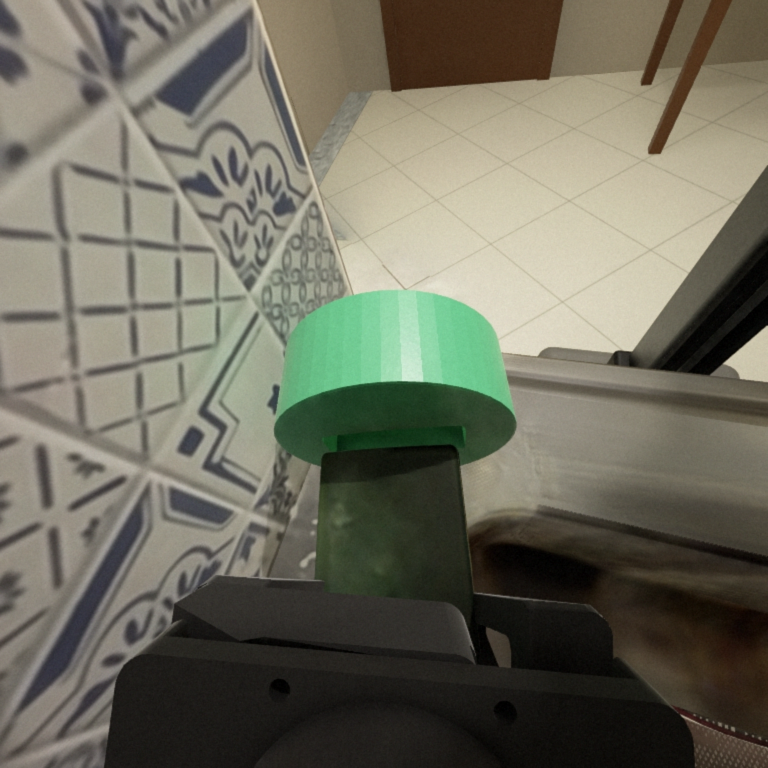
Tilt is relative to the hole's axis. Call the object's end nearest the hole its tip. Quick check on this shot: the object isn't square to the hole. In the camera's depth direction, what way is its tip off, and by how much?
Toward the camera, 4°
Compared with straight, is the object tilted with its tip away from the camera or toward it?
It's tilted with its tip toward the camera.
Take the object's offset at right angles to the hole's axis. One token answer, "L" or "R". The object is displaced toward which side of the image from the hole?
L
